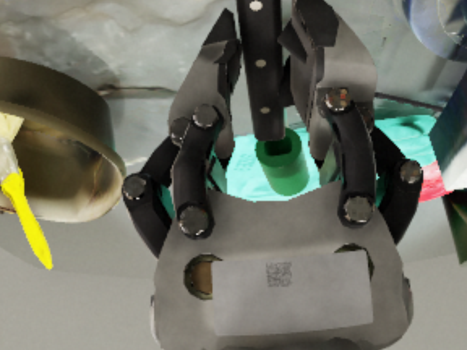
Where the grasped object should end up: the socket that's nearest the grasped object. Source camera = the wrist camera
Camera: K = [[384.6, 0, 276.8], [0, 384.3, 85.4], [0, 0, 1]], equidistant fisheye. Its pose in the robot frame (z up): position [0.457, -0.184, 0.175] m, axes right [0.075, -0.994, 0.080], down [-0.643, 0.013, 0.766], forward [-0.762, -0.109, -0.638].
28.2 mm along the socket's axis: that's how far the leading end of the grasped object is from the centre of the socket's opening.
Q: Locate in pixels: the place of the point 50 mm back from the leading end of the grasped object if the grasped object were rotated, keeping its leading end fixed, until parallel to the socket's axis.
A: (248, 76)
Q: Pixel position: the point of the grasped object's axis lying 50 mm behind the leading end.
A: (264, 72)
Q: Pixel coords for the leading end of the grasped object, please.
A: (269, 134)
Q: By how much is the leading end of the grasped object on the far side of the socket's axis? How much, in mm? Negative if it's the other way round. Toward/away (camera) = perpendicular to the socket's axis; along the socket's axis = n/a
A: -8.3
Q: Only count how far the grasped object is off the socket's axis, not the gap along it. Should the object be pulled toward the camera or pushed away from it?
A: pushed
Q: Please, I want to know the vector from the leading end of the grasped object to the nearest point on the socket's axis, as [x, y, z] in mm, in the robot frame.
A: [0.1, -0.5, -8.6]
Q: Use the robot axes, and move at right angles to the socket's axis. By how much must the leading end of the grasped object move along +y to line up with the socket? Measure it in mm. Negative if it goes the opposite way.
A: -0.5
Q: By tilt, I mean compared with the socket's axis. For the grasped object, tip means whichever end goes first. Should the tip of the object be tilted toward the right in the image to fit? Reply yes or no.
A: yes
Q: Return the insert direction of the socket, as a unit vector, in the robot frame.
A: [-0.97, -0.25, 0.00]
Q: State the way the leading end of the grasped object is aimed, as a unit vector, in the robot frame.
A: [-0.99, -0.10, 0.03]
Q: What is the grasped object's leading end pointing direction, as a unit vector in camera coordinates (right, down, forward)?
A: [0.03, 0.66, 0.75]
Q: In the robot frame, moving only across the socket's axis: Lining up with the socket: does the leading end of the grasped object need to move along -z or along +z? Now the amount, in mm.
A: -z, 8.6 mm
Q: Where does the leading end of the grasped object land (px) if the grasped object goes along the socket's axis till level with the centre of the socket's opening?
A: (278, 158)
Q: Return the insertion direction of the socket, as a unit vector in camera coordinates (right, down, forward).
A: [0.17, 0.62, 0.77]
